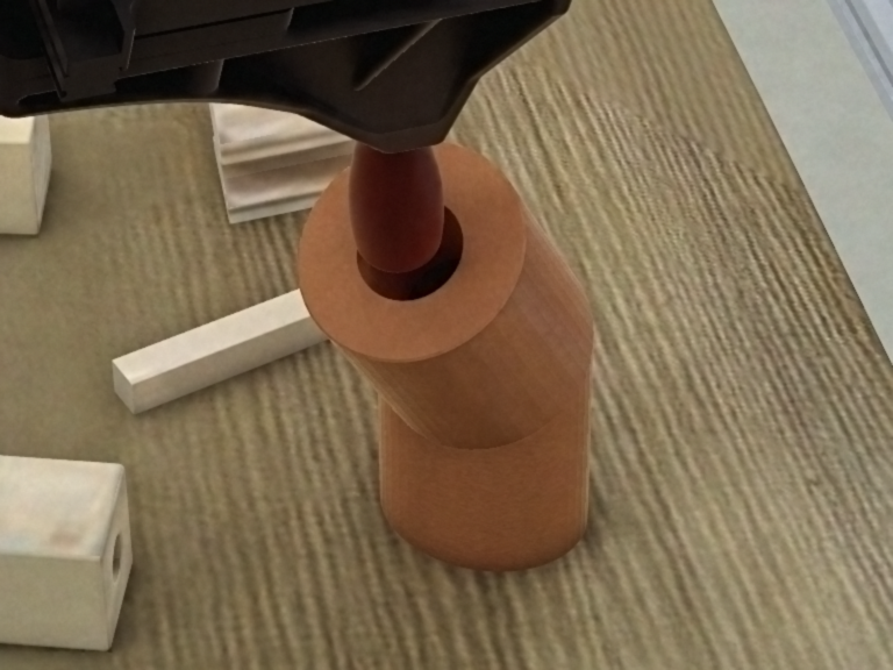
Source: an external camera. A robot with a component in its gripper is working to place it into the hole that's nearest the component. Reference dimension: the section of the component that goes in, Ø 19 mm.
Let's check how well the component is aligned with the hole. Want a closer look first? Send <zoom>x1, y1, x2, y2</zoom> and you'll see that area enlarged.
<zoom>290, 130, 530, 370</zoom>
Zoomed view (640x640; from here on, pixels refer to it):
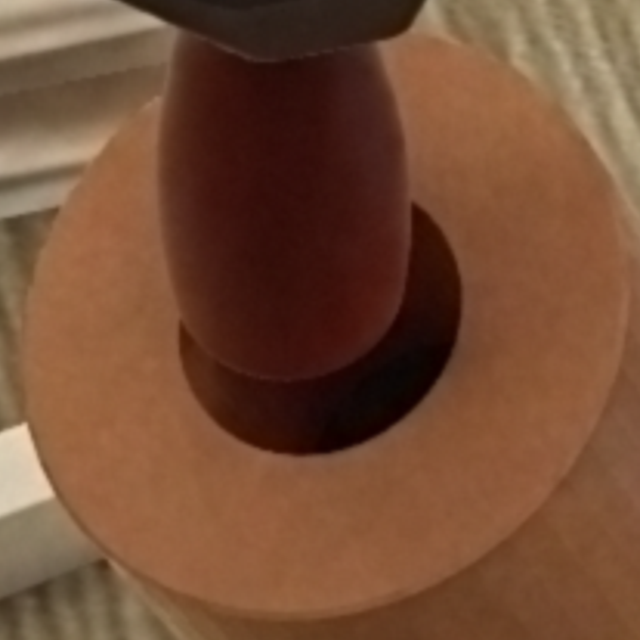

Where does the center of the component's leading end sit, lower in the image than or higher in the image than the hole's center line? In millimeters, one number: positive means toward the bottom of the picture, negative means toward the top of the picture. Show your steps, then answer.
Leading end at (288, 282), hole at (319, 316)
Gap along the axis ≈ 6.8 mm
Pushed straight in, it lands at (315, 315)
Its miss has a component of 0.9 px toward the top of the picture
Scale that way ≈ 12.12 px/mm
Offset = 0.9 / 12.12 = 0.1 mm
Answer: -0.1

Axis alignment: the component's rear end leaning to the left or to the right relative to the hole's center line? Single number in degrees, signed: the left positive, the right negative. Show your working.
Leading end at (288, 282)
20 mm back along its center line: (282, 148)
If it were straight, that would be at (206, 178)
The difference has a component of 72.2 px to the right
At about 13.02 px/mm, that's 72.2 / 13.02 = 5.5 mm
Its rear end leans asin(5.5 / 20) = 16° that way, so its leading end points to the left
Answer: -16

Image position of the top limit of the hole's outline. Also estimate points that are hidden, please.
(320, 179)

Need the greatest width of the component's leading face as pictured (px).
236

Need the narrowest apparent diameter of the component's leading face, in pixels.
205

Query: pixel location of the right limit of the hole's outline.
(462, 299)

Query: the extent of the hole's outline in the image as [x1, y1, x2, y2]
[178, 178, 462, 455]

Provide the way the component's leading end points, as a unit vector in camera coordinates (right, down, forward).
[0.01, 0.46, 0.89]

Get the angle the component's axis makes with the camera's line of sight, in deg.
29
